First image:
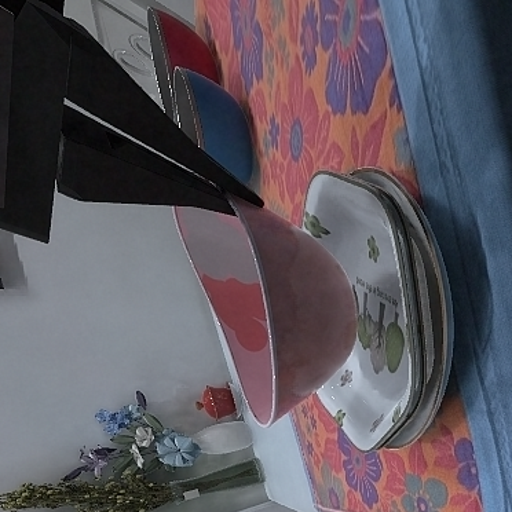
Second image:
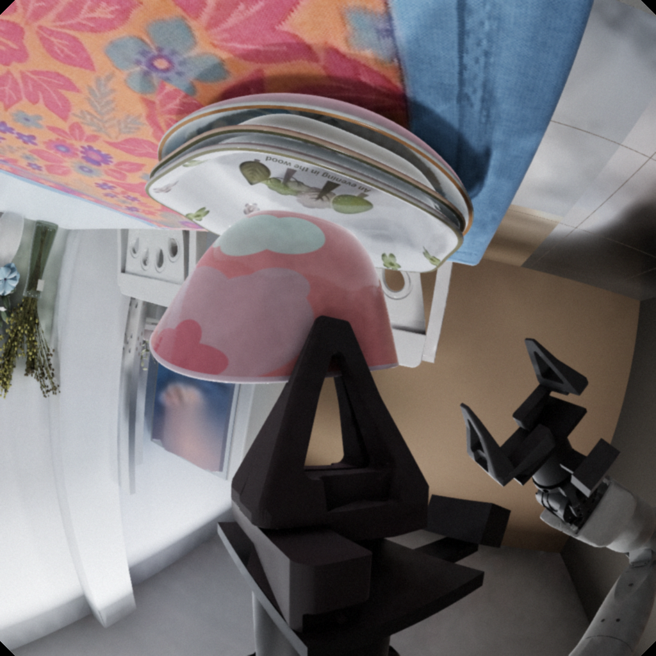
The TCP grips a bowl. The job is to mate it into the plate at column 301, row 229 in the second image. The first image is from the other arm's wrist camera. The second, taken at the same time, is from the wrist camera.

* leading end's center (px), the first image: (335,311)
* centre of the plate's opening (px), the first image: (341,326)
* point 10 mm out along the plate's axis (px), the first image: (328,327)
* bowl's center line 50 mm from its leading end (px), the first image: (264,313)
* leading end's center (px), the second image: (302,230)
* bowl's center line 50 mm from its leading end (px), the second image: (284,311)
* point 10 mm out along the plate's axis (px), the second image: (298,244)
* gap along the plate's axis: 4 mm
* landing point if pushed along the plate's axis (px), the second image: (303,225)
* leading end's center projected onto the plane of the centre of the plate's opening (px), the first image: (340,311)
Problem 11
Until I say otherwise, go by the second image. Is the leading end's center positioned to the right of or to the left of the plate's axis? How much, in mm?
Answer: 0 mm
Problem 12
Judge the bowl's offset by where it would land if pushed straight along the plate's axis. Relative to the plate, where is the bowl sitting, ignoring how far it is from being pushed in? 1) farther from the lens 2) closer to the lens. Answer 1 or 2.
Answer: 2
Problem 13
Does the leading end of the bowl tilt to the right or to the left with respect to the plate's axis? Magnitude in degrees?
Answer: left, 1 deg
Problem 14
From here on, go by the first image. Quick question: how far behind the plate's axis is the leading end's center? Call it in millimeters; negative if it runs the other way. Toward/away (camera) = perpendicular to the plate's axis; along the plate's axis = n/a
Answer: -2
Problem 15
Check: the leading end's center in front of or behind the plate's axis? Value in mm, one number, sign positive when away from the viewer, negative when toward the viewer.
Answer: -2
